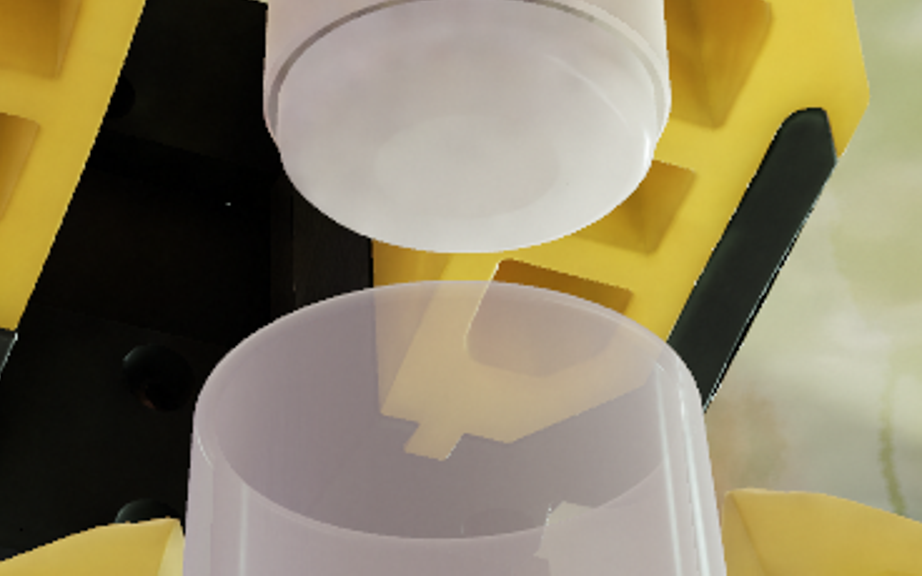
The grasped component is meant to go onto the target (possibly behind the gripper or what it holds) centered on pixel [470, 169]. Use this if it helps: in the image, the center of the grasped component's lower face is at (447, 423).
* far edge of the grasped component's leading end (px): (452, 545)
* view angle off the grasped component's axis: 59 deg
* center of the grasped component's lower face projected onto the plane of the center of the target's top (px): (440, 190)
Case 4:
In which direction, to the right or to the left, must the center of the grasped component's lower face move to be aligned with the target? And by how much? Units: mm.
right, 1.7 mm
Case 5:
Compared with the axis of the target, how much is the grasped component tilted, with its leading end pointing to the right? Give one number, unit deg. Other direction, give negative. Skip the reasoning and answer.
0
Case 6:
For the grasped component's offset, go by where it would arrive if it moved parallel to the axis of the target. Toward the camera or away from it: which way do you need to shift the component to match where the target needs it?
Toward
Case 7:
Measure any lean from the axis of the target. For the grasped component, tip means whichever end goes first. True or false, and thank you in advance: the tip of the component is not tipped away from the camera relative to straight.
False
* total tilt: 5 deg
